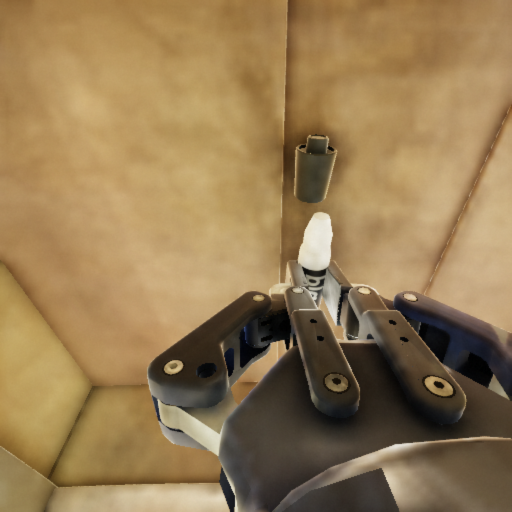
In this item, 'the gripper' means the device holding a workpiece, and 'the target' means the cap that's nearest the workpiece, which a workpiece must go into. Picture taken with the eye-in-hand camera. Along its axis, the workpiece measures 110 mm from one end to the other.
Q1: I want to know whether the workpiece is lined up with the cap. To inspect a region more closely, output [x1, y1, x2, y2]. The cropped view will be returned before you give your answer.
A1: [250, 120, 400, 270]
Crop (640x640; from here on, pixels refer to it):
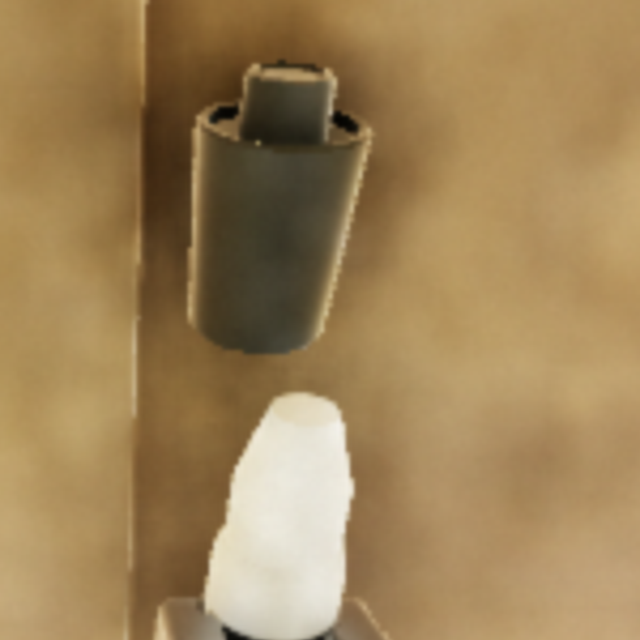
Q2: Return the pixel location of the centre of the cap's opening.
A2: (255,323)
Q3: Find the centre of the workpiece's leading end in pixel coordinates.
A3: (305,410)
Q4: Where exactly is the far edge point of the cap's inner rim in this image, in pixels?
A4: (260,298)
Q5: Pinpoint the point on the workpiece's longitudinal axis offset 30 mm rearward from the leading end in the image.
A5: (269,609)
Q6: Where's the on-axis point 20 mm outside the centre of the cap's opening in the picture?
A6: (234,471)
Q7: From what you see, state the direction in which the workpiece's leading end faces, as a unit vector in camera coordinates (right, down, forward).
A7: [0.02, -0.80, -0.61]
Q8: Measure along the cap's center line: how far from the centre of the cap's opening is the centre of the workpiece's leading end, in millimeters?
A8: 9 mm
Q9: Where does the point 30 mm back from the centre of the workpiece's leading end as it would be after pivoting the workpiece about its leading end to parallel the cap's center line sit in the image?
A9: (270,610)
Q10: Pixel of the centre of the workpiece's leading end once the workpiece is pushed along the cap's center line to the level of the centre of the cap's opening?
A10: (317,340)
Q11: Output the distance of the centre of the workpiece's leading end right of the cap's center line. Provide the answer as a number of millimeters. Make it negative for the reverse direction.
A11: +7
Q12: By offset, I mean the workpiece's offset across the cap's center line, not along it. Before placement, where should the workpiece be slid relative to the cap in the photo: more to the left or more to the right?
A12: It should be slid more to the left.
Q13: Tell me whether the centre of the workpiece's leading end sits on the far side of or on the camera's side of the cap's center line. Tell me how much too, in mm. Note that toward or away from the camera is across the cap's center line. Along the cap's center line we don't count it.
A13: camera's side, 3 mm
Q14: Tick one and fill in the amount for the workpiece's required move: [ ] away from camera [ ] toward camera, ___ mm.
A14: Away from camera, 3 mm
